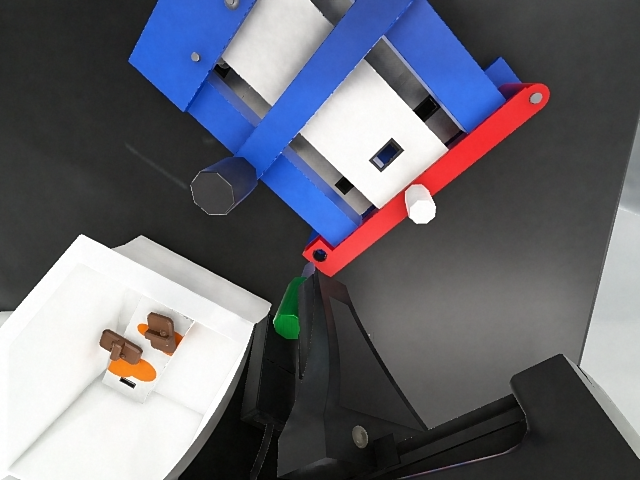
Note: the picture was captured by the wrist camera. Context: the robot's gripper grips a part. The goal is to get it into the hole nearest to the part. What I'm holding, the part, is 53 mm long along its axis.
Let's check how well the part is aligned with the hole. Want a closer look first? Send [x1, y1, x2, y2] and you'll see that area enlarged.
[280, 200, 380, 300]
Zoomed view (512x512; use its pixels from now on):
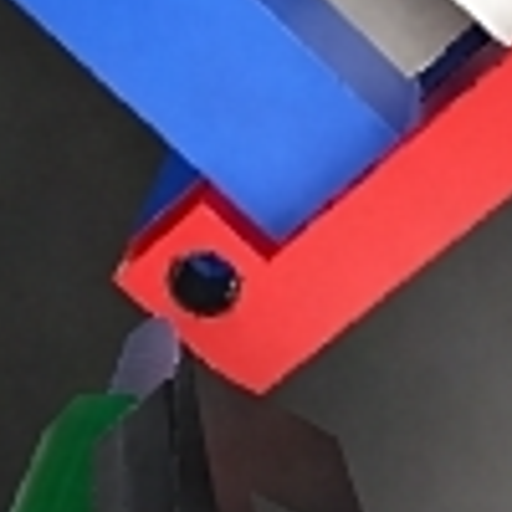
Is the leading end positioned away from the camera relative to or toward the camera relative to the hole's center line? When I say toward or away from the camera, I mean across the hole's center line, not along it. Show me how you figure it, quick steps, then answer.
Leading end at (161,325), hole at (203,284)
Gap along the axis ≈ 19.5 mm
Pushed straight in, it lands at (191,243)
Its miss has a component of 34.5 px toward the camera
Scale that way ≈ 7.06 px/mm
Offset = 34.5 / 7.06 = 4.9 mm
=> Toward
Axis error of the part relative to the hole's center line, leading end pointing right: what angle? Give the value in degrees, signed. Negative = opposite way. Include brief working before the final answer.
Leading end at (161,325)
10 mm back along its center line: (145,373)
If it were straight, that would be at (144,372)
The difference has a component of 1.0 px right
At about 9.45 px/mm, that's 1.0 / 9.45 = 0.1 mm
Its back end leans asin(0.1 / 10) = 1° that way, so its leading end points left
=> -1
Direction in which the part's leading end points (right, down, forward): [0.15, -0.45, 0.88]
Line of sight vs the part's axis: 33 degrees
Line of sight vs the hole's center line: 31 degrees
